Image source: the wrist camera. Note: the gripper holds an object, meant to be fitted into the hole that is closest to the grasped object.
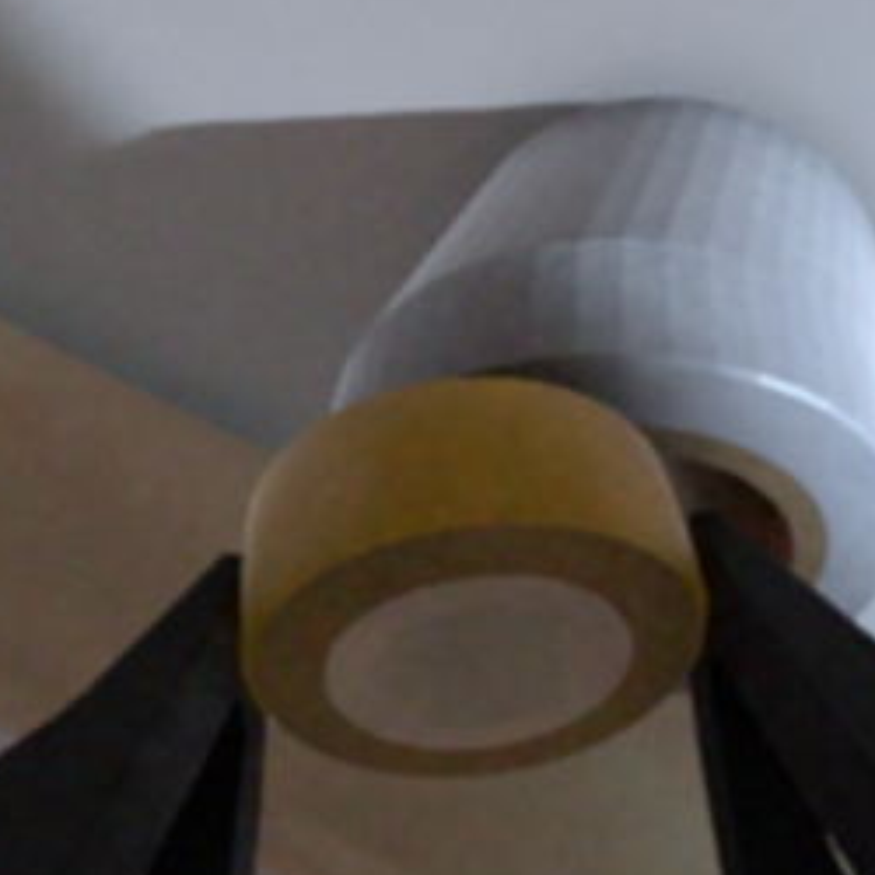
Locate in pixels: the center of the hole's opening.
(607, 566)

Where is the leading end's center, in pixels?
(459, 526)

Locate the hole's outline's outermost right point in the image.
(791, 569)

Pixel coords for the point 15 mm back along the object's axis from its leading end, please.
(475, 642)

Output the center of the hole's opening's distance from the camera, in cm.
13.7 cm

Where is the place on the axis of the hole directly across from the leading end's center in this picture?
(606, 623)

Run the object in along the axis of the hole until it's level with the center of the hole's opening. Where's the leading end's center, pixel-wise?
(466, 467)

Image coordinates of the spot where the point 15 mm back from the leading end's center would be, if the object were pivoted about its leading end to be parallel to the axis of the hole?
(442, 651)

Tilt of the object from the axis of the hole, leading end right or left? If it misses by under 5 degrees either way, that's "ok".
Left

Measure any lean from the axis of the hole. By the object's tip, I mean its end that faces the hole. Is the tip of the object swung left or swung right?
It's swung left.

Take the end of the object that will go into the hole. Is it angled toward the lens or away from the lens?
Away from the lens

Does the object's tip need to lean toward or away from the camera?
It needs to lean toward the camera.

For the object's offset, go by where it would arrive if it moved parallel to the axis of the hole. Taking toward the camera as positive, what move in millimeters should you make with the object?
-18 mm

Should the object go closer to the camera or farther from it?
Farther
